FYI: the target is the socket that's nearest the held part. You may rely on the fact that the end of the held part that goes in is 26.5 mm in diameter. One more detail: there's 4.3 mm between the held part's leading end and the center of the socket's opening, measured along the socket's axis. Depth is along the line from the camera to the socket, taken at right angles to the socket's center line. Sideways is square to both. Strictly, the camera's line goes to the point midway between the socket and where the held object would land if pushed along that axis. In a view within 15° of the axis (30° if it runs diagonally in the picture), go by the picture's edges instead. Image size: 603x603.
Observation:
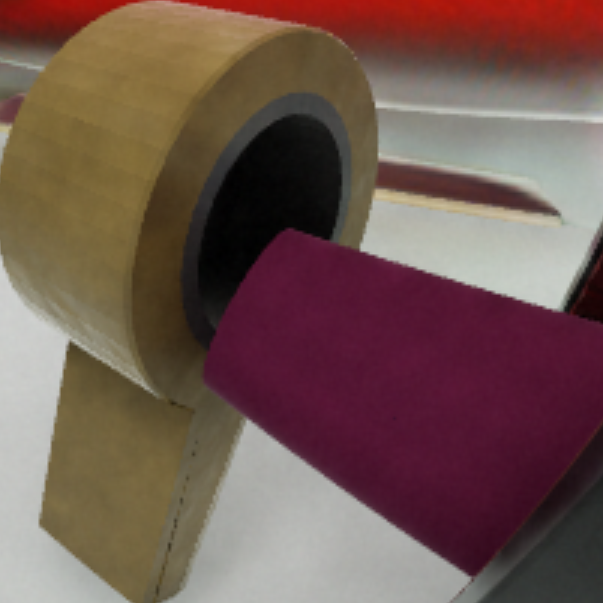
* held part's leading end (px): (250, 308)
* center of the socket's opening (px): (277, 229)
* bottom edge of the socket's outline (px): (230, 337)
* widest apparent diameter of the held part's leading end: 182 px
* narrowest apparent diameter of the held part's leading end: 38 px
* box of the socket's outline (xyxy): [197, 113, 341, 337]
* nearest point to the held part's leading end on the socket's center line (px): (304, 239)
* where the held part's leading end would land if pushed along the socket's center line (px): (223, 295)

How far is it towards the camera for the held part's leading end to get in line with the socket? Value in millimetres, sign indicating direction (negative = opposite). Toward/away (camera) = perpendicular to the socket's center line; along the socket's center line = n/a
-5.5

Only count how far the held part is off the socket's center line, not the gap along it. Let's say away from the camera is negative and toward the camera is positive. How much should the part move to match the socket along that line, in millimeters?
-5.5 mm

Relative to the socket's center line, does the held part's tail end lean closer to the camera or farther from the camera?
farther

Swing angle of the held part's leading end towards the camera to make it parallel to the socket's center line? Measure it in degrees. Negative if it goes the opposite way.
-18

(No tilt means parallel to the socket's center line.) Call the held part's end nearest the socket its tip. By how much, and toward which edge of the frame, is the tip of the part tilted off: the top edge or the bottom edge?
4° toward the top edge
